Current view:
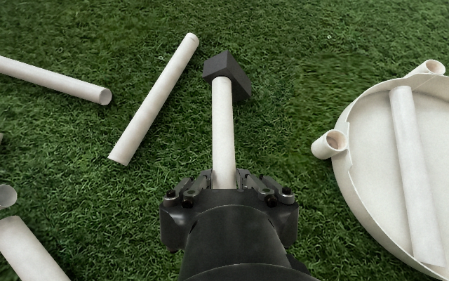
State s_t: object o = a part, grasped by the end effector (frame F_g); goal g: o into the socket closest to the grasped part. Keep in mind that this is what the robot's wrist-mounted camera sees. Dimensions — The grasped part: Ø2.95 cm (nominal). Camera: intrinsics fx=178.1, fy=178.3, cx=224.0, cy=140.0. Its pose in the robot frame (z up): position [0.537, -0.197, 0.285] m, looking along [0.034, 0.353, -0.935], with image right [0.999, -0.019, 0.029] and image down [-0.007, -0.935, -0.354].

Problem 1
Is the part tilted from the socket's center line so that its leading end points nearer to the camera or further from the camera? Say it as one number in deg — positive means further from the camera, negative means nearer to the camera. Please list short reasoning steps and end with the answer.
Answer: If it were straight, the part would be seen about 51° from end-on
It's seen about 51° from end-on
Its rear end leans 51 - 51 = 0°
=> 0
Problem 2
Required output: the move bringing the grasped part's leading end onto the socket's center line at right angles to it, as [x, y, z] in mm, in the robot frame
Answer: [0.8, -0.1, -2.6]
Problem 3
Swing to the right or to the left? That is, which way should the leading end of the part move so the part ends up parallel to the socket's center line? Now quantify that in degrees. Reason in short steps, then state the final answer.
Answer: Leading end at (221, 82)
50 mm back along its center line: (222, 111)
If it were straight, that would be at (218, 111)
The difference has a component of 3.4 px to the right
At about 0.69 px/mm, that's 3.4 / 0.69 = 4.9 mm
Its rear end leans asin(4.9 / 50) = 6° that way, so its leading end points to the left
=> 6° right
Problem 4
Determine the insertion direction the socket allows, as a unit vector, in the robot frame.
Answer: [0.09, 1.00, 0.00]
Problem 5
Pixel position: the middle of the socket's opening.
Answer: (222, 81)
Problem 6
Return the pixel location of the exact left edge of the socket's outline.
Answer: (212, 80)
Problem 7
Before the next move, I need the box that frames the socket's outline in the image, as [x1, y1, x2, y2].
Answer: [212, 75, 231, 87]
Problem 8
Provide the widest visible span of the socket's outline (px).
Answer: 19
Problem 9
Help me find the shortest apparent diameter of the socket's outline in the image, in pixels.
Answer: 13
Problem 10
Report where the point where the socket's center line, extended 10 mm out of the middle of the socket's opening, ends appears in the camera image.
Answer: (221, 87)
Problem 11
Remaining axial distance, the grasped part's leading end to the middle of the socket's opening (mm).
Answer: 4.2 mm
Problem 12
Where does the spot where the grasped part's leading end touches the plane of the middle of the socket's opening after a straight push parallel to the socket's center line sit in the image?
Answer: (221, 80)
